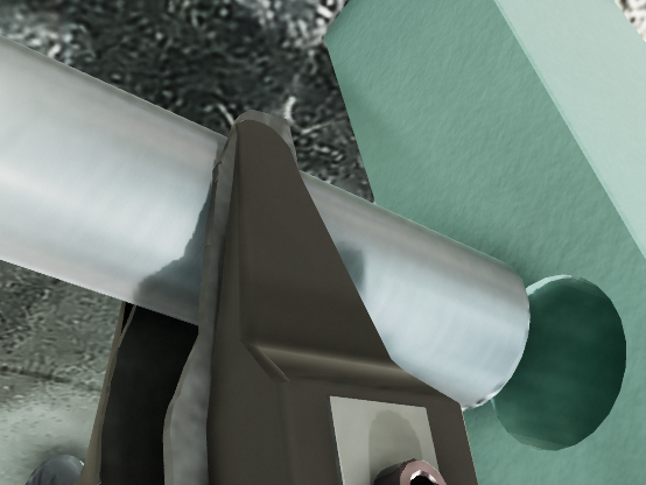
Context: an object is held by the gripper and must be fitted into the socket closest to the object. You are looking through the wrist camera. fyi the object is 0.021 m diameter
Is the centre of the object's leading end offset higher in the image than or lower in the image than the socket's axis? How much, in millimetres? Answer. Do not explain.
higher, 0.4 mm

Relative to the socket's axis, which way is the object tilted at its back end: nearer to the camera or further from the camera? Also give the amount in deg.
further, 1°

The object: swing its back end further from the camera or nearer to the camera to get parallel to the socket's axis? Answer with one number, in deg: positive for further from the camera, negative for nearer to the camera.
-1

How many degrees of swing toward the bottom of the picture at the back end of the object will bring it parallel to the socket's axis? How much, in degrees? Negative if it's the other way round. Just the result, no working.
4

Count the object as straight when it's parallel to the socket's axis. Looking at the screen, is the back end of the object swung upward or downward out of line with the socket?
upward

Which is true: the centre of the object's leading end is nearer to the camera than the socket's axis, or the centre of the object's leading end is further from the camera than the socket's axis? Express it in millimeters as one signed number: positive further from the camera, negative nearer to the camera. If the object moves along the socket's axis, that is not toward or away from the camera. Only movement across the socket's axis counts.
11.5
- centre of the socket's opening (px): [550, 360]
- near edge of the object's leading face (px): [524, 349]
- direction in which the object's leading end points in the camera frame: [0.83, 0.35, 0.43]
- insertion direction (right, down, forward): [0.84, 0.28, 0.45]
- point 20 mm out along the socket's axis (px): [428, 324]
